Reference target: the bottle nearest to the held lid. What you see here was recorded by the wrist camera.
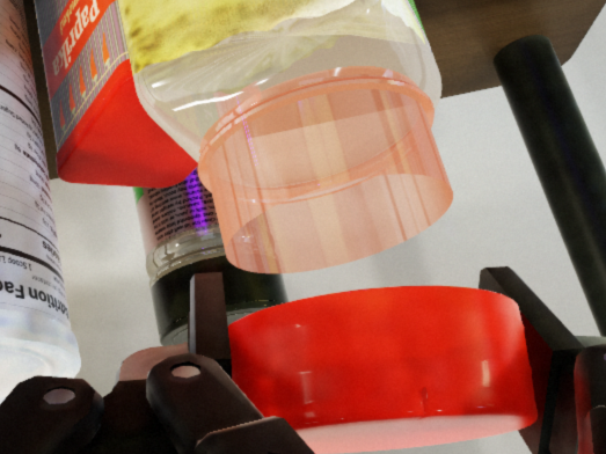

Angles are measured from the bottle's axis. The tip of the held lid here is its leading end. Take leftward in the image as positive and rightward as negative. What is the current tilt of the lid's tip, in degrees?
-8.6°
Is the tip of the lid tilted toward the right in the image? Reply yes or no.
yes
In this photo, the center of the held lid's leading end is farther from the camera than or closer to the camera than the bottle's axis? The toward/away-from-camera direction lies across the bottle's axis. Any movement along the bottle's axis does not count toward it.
Closer
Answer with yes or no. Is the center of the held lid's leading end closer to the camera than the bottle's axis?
Yes
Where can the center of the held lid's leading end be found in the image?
(365, 328)
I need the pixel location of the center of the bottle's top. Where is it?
(317, 152)
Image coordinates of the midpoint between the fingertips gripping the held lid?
(348, 307)
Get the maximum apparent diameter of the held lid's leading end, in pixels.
300
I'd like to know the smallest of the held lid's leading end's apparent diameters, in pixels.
69
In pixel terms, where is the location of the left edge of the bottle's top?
(201, 186)
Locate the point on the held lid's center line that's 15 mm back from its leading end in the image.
(375, 409)
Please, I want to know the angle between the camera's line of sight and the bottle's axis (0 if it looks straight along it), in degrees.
64.7
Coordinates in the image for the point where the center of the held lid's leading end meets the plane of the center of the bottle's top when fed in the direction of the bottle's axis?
(310, 135)
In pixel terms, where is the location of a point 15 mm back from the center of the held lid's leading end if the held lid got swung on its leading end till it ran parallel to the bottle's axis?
(388, 407)
